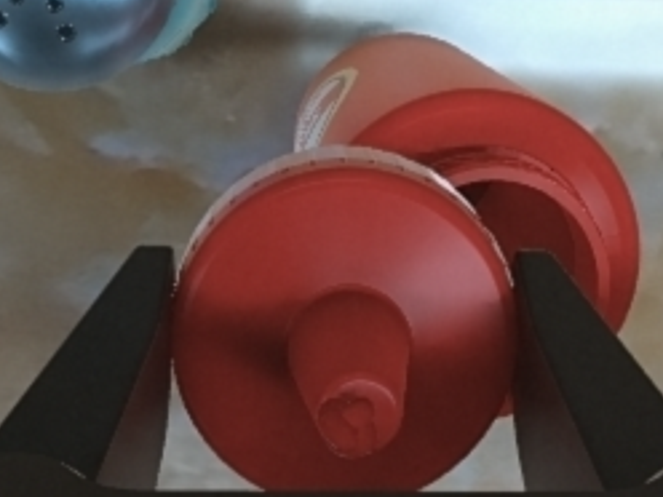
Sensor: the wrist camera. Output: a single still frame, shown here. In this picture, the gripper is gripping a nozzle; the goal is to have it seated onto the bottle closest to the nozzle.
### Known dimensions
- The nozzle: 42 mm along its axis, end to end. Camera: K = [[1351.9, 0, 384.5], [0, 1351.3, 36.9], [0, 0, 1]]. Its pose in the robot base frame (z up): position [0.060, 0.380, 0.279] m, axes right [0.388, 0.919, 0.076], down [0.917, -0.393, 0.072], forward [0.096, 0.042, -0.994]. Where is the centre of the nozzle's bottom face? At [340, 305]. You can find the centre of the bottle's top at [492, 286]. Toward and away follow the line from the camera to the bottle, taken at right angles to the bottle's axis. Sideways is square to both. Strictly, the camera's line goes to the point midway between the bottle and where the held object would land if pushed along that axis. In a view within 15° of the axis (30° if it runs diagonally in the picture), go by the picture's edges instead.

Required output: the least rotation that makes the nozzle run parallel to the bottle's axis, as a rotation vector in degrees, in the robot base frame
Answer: [0, 0, 0]
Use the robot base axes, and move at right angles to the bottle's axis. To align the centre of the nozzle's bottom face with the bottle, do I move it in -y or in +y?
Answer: +y
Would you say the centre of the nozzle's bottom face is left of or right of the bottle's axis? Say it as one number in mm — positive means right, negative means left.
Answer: -18.1
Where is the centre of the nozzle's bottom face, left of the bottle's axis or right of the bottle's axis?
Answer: Left
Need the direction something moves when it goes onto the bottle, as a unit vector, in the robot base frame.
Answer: [0.00, 0.00, -1.00]
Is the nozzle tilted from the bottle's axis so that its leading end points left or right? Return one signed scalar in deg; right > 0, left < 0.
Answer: 0
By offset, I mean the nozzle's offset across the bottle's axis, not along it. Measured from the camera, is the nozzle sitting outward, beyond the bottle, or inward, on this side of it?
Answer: Inward
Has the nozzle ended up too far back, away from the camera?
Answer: No
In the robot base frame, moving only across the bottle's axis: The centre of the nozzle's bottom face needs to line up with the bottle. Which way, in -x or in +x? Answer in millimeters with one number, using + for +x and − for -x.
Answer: 7.5
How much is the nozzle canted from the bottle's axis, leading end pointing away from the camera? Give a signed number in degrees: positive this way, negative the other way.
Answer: 0
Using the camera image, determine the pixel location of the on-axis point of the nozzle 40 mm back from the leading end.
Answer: [361, 428]
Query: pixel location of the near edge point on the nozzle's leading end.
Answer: [281, 154]
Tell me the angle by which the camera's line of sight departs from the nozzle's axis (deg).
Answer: 16 deg
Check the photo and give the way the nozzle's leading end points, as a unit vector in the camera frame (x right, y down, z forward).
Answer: [-0.08, -0.08, 0.99]
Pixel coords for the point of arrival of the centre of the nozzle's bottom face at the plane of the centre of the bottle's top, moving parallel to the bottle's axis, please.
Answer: [337, 289]
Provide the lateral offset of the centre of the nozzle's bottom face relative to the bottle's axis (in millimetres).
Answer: 19.3 mm
